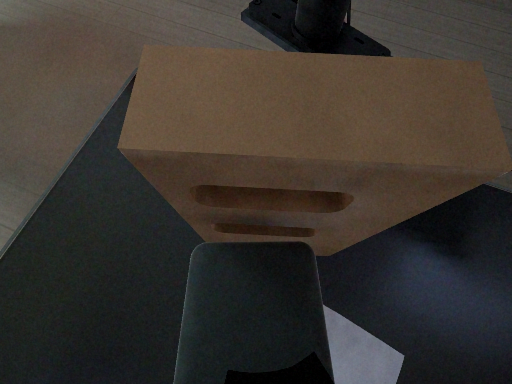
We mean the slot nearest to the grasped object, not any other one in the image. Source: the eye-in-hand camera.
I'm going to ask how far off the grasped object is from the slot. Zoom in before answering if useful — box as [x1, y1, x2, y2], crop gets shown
[150, 130, 400, 380]
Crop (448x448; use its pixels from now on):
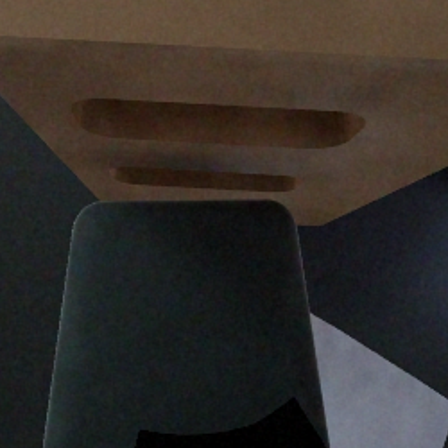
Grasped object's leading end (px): (185, 209)
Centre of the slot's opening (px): (205, 180)
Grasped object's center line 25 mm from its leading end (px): (185, 289)
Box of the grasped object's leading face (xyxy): [88, 194, 281, 223]
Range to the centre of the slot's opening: 17.9 cm
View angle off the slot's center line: 78 degrees
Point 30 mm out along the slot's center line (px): (201, 266)
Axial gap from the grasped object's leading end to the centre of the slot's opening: 13.8 mm
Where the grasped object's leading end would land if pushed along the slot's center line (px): (187, 167)

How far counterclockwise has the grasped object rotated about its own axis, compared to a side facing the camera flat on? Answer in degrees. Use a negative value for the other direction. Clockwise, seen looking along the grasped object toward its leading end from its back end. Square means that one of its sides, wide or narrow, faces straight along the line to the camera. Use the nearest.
0

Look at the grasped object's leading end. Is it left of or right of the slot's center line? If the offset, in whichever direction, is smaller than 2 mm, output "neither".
Left

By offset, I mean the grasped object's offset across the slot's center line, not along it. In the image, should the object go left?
No

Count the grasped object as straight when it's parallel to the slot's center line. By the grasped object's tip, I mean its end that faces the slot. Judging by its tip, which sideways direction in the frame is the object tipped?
Left

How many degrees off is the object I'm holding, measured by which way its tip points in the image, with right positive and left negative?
-4°

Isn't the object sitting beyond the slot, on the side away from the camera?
No

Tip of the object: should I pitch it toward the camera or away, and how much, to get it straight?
Toward, 16°

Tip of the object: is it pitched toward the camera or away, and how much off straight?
Away, 16°
